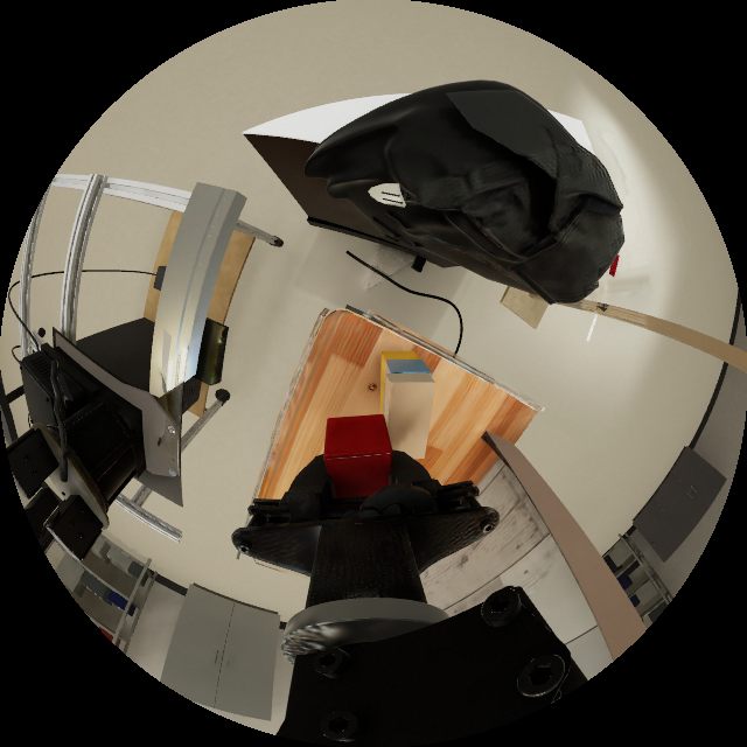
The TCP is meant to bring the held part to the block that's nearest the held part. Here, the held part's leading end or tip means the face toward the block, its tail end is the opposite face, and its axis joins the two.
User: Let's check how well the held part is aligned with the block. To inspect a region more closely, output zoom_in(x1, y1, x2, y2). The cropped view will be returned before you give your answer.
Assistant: zoom_in(220, 290, 440, 510)
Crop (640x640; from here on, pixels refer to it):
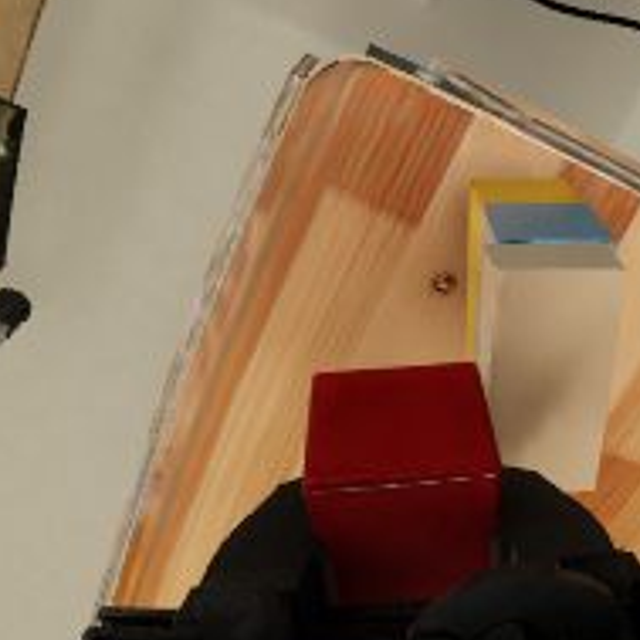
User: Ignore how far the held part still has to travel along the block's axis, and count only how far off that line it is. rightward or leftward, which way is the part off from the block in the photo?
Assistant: leftward
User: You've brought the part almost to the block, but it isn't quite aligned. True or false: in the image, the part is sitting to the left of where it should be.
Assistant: True
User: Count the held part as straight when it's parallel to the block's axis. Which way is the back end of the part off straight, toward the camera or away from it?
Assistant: Away from the camera, by 6°.
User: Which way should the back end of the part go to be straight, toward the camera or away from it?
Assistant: Toward the camera, by 6°.
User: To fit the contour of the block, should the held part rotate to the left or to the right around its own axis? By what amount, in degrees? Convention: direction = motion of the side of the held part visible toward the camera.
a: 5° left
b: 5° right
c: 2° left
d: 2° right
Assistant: b
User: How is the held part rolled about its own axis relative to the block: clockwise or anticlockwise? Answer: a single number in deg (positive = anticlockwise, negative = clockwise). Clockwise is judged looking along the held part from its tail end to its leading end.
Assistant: 5
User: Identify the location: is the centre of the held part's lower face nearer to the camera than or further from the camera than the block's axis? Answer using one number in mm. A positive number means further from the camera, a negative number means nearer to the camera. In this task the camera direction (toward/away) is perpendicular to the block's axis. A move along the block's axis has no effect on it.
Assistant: 1
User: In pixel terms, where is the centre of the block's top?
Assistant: (550, 392)
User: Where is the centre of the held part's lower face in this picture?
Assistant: (408, 483)
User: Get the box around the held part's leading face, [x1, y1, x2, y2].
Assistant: [310, 355, 485, 579]
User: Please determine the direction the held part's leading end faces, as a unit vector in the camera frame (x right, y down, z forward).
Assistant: [-0.08, -0.45, 0.89]
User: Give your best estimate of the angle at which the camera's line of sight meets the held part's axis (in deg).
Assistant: 45
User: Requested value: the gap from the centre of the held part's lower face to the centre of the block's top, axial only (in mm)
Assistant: 21
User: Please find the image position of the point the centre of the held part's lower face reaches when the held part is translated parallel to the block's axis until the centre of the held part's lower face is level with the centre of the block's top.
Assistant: (405, 425)
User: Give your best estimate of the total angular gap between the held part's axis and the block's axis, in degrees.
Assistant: 6
